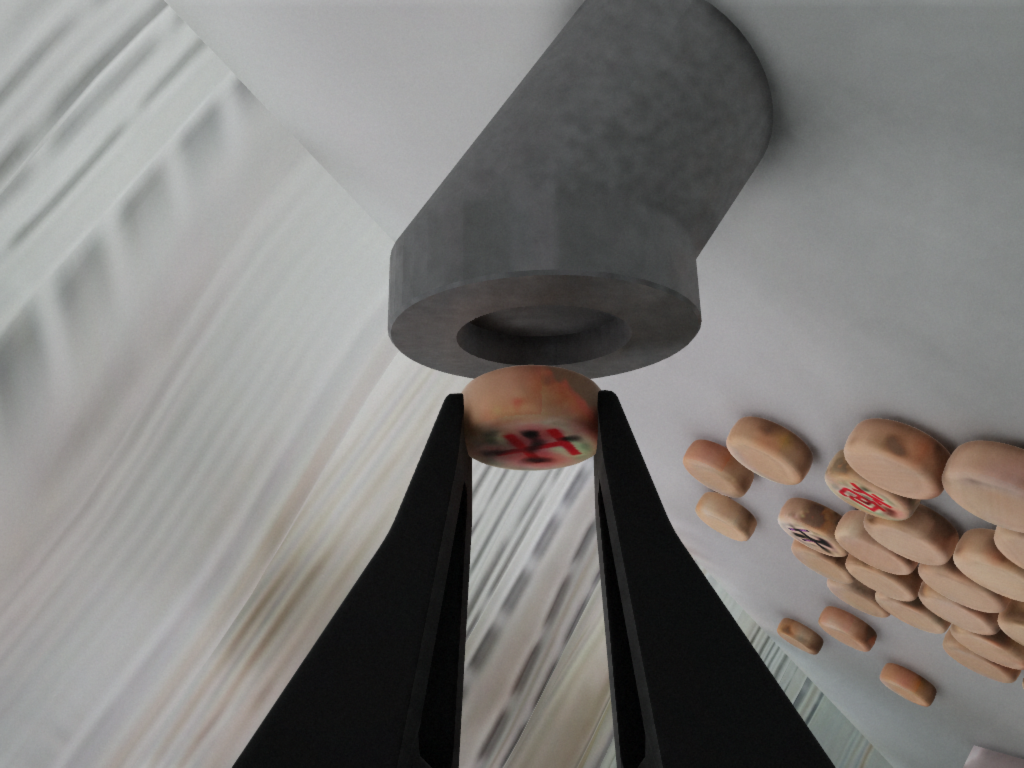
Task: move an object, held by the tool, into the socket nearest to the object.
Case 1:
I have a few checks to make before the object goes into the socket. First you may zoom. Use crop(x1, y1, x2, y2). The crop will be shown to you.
crop(320, 190, 680, 550)
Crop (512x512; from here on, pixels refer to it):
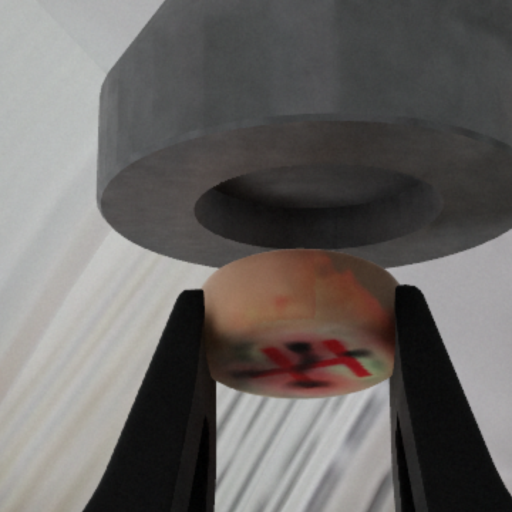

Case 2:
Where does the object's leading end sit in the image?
[300, 291]

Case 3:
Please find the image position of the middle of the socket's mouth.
[318, 211]

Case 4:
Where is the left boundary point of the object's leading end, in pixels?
[197, 293]

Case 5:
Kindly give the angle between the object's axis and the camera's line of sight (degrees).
64°

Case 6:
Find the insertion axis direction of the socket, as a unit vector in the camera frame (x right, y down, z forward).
[-0.02, -0.96, 0.29]

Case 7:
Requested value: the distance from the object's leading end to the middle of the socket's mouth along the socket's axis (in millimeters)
9 mm

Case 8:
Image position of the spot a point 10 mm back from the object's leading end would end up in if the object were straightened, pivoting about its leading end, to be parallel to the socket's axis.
[302, 368]

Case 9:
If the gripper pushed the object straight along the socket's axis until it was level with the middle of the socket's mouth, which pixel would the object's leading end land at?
[298, 228]

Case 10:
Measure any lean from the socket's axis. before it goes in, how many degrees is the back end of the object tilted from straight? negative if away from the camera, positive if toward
+10°

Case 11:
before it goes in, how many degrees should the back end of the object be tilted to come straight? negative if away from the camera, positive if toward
-10°

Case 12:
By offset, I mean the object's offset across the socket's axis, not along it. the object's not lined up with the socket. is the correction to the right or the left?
to the right

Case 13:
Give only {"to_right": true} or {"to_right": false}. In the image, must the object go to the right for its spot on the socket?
{"to_right": true}

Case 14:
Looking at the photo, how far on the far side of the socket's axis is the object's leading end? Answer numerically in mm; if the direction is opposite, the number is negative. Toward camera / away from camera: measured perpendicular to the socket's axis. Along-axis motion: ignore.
6

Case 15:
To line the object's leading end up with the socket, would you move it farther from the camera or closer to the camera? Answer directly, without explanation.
Closer
